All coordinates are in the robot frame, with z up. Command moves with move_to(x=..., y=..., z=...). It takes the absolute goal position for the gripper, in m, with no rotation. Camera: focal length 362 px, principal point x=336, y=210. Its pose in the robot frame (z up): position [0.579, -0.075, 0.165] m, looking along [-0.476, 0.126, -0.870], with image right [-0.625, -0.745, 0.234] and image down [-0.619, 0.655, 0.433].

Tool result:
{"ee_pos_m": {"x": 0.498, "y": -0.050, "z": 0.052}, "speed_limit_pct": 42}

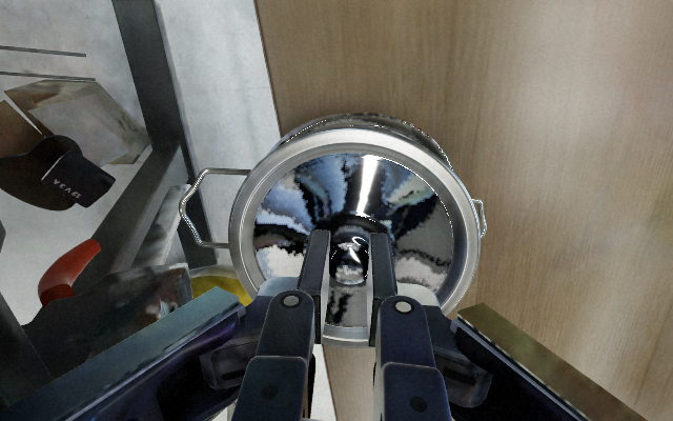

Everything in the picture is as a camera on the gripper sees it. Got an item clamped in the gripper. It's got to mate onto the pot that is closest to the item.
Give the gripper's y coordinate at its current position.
-0.050
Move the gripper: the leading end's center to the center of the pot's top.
move_to(x=0.494, y=-0.055, z=0.037)
